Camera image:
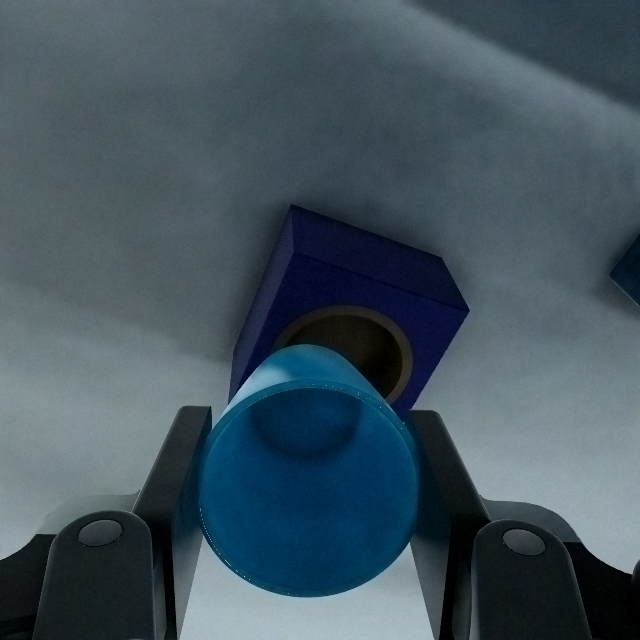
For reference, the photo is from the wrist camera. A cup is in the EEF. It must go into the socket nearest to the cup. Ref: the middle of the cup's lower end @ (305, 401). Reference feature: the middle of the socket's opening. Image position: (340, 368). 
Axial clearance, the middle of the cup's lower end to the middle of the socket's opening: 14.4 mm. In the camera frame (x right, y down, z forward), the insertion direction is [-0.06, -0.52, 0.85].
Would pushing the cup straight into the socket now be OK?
No. Swing the cup's tail end 21.7° to the far side, pivoting on its leading end. Move the cup 10.4 mm right and 1.0 mm to the far side. Then slide it straight in.

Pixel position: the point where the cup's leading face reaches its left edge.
(246, 408)

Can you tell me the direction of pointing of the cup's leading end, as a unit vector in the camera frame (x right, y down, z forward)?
[-0.04, -0.16, 0.99]

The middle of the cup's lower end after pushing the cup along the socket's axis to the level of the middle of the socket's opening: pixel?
(303, 369)

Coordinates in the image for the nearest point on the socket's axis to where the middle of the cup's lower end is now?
(345, 400)

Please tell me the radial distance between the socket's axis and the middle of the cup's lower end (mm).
10.4 mm
